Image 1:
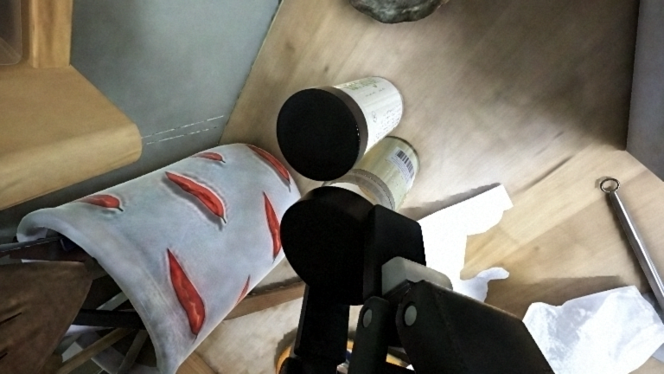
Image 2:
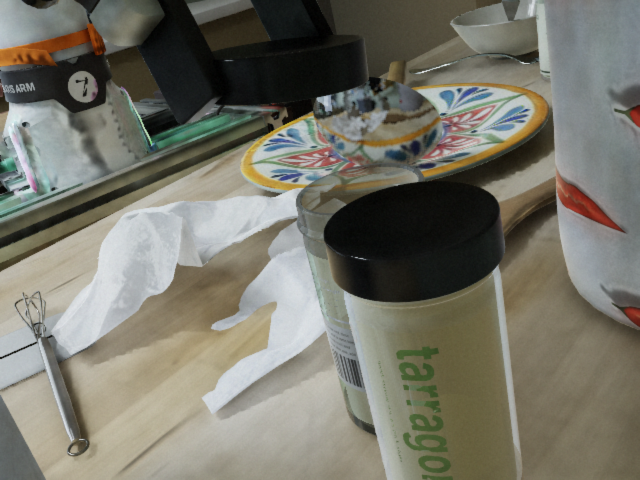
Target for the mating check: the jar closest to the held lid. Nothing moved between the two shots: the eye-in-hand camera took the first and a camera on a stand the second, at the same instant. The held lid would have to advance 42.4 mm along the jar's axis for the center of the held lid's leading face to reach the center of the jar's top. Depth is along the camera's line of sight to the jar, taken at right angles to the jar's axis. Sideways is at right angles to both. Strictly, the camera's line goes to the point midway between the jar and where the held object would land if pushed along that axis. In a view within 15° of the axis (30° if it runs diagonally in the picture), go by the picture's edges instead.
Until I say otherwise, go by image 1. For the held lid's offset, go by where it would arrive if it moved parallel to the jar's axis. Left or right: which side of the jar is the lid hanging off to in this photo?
right
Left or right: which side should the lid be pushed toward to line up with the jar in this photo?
left
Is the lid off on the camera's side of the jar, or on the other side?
the camera's side
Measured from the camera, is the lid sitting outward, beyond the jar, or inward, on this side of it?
Inward
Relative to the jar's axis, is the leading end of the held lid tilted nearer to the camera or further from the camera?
Nearer
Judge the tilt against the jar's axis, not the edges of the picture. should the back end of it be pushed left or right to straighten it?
right
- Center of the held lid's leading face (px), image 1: [343, 239]
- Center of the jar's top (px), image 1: [347, 216]
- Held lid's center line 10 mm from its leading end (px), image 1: [331, 252]
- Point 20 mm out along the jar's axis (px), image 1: [333, 233]
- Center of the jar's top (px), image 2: [358, 186]
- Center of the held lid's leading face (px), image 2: [286, 88]
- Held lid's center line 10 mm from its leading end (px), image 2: [281, 55]
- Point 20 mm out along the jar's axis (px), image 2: [347, 133]
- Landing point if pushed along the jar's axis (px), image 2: [315, 209]
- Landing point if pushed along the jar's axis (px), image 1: [373, 199]
